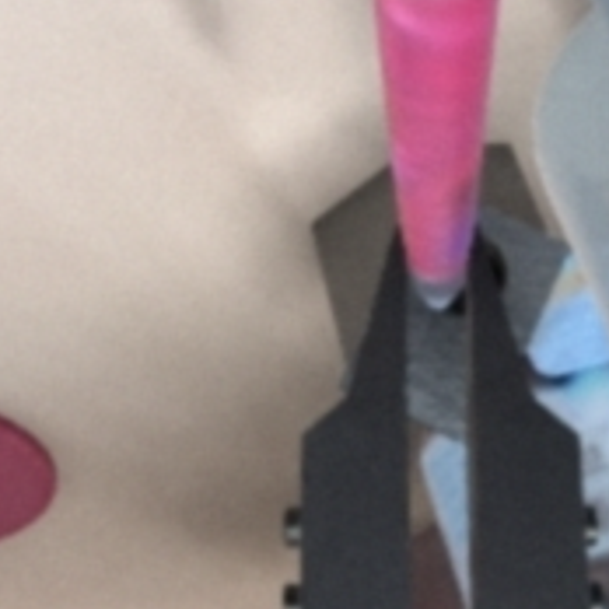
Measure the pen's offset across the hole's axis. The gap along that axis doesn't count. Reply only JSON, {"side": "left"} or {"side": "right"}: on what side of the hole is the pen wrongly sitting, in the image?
{"side": "left"}
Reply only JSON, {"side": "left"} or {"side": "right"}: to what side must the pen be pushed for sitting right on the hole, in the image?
{"side": "right"}
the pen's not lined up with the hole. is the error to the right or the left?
to the left
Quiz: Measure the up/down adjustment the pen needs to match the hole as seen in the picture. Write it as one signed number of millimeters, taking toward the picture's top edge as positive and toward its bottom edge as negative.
+4.2 mm
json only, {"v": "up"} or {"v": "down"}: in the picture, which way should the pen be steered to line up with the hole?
{"v": "up"}
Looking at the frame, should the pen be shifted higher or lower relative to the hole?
Higher
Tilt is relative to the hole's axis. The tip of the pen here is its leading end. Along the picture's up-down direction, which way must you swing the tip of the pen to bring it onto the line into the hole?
Upward
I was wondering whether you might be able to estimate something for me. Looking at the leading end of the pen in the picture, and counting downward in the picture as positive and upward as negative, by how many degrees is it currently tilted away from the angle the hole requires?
+9°
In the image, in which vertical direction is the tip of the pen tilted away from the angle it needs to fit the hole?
Down
